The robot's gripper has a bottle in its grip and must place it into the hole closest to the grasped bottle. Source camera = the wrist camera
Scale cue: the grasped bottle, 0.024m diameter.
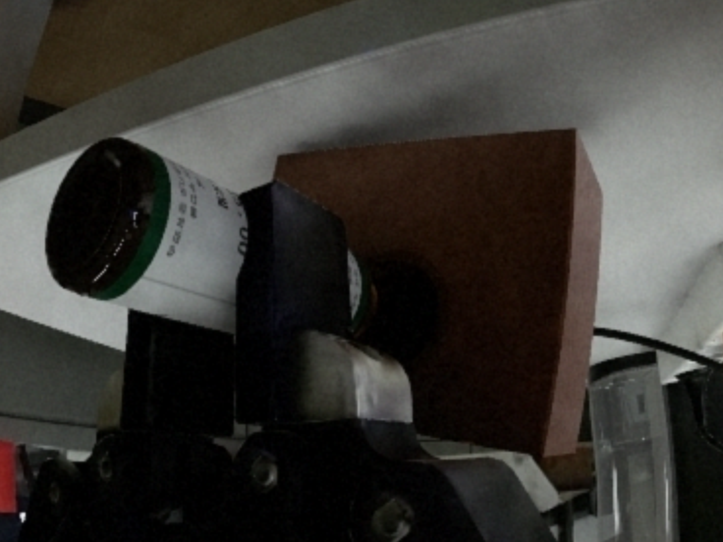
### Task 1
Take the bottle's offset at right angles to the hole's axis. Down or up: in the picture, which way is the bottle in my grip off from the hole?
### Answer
down

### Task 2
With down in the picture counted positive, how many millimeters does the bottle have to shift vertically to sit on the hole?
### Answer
-2.1 mm

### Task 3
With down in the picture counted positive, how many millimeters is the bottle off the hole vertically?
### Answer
2.1 mm

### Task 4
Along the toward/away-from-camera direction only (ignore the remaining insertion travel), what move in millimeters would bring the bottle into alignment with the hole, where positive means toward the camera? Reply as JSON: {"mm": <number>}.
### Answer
{"mm": 4.6}

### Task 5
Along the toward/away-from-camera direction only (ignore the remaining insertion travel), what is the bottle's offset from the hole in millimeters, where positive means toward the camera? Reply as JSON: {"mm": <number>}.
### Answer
{"mm": -4.6}

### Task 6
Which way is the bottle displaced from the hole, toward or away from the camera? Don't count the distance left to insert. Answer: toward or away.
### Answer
away

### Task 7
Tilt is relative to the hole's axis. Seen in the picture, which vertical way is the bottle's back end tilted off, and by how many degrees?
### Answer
Down, 2°
